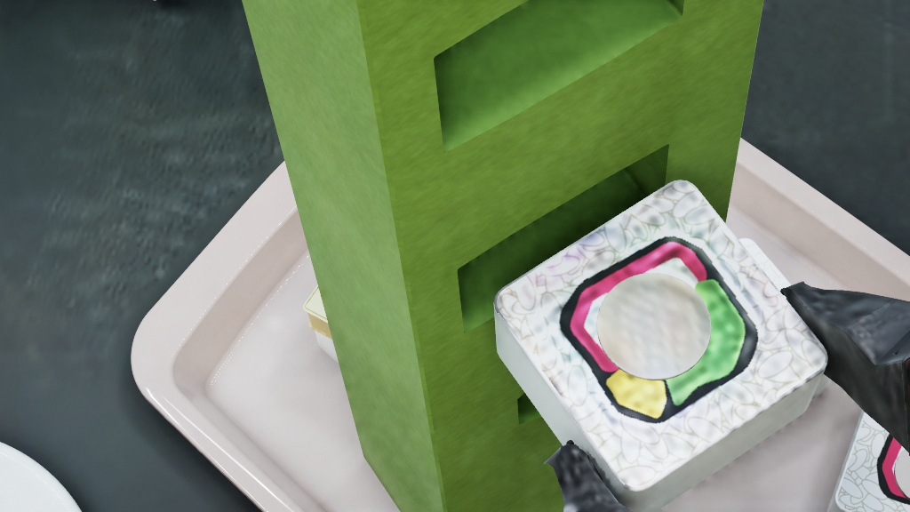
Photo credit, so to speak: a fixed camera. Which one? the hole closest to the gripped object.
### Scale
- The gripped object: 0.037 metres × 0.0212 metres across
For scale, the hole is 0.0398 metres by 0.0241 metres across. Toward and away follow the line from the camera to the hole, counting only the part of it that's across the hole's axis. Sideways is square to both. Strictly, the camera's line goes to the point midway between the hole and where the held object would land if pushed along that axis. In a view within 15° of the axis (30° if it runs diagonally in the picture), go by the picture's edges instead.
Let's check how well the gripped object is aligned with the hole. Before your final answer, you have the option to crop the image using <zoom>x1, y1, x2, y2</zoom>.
<zoom>330, 12, 830, 512</zoom>
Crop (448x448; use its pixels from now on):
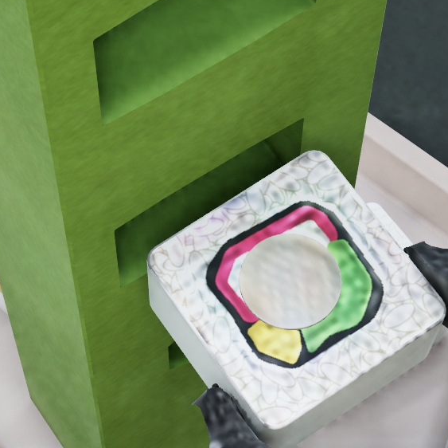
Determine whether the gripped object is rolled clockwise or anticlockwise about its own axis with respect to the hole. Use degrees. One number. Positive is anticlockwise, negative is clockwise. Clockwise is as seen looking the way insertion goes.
2
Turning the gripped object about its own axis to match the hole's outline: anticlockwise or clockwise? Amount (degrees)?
Clockwise, 2°
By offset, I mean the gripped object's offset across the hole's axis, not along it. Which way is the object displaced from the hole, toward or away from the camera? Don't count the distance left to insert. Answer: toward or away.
toward
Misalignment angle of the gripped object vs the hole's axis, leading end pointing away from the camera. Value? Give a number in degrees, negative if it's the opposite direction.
-5
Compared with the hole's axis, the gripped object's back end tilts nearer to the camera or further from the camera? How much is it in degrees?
Further, 5°
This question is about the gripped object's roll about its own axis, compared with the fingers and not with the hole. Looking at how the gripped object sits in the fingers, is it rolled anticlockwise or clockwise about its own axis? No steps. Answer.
Clockwise
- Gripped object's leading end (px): (228, 221)
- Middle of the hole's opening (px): (210, 204)
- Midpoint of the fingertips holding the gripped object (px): (310, 323)
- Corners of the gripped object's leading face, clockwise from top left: (141, 253), (316, 144), (307, 191), (144, 295)
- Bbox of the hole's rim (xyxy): [113, 115, 304, 290]
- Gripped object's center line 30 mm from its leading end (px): (330, 356)
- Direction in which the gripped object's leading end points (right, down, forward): [-0.55, -0.76, 0.35]
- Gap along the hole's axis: 6.1 mm
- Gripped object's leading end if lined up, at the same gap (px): (229, 229)
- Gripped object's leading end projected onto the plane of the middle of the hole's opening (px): (209, 196)
